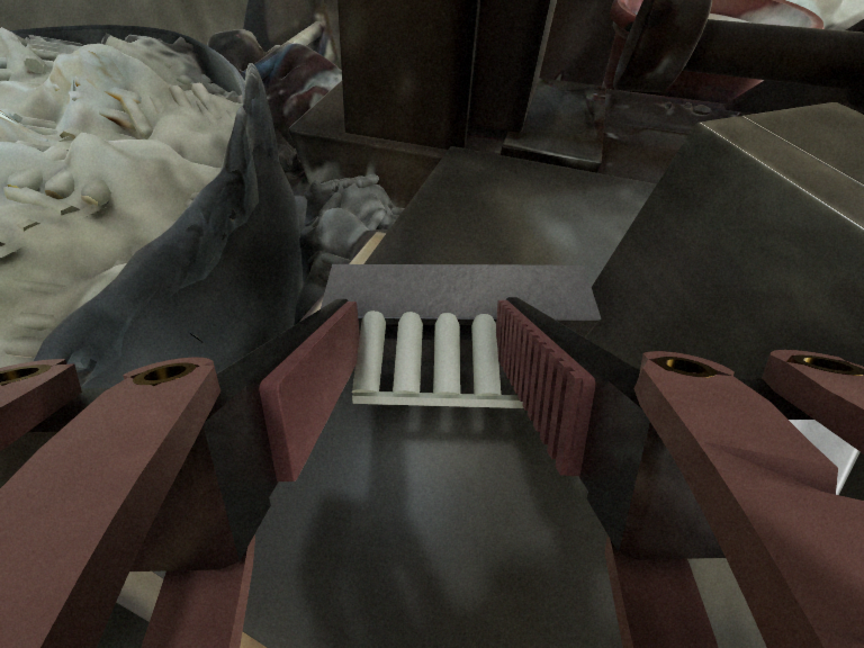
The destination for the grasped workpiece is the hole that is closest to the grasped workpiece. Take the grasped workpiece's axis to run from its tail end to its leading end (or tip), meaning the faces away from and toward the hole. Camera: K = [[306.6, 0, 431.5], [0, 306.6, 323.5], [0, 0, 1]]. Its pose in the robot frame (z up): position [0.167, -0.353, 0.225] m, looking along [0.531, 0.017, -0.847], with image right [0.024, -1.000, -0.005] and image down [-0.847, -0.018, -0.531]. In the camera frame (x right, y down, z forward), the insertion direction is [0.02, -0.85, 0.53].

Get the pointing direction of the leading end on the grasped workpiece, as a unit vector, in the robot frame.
[0.99, 0.00, 0.11]
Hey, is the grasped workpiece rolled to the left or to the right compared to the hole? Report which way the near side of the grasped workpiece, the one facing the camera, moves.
Right
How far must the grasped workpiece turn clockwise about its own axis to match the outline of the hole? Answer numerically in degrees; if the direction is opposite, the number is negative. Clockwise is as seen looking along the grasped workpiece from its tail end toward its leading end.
-2
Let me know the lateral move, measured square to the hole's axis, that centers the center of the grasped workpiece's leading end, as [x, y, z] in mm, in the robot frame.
[0.0, 0.8, -14.2]
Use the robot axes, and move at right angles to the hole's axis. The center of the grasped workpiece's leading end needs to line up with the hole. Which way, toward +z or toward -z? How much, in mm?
14.2 mm -z
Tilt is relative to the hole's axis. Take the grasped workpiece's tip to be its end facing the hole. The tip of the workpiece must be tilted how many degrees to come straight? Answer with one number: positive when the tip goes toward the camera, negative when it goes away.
-6°
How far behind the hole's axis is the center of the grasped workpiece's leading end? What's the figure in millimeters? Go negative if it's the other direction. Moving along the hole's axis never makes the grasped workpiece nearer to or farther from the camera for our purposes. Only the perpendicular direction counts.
-14.2
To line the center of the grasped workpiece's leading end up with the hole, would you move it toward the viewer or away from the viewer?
Away
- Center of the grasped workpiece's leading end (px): (429, 316)
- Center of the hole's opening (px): (427, 332)
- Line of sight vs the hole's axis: 60°
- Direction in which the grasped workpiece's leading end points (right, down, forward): [0.03, -0.90, 0.43]
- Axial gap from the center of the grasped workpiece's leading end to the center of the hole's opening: 1.6 mm
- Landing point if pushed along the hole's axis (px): (429, 312)
